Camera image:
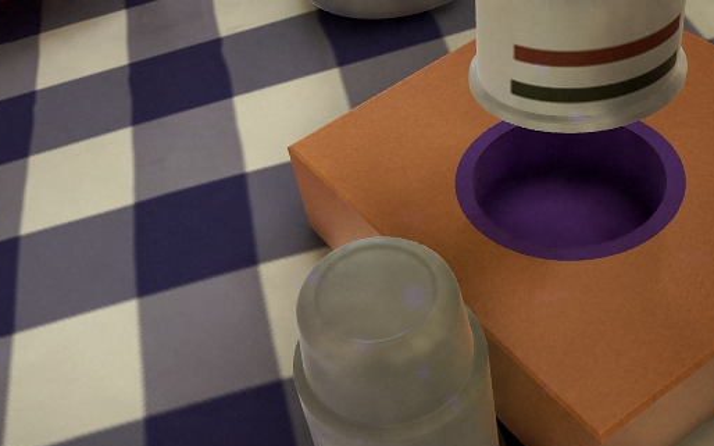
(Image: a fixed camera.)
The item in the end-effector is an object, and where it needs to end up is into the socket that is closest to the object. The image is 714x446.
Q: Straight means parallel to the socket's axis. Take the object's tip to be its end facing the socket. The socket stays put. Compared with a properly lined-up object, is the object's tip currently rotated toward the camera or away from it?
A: The tip is rotated 6° toward the camera.
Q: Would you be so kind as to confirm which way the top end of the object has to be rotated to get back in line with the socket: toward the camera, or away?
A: Toward
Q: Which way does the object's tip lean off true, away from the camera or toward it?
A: Toward
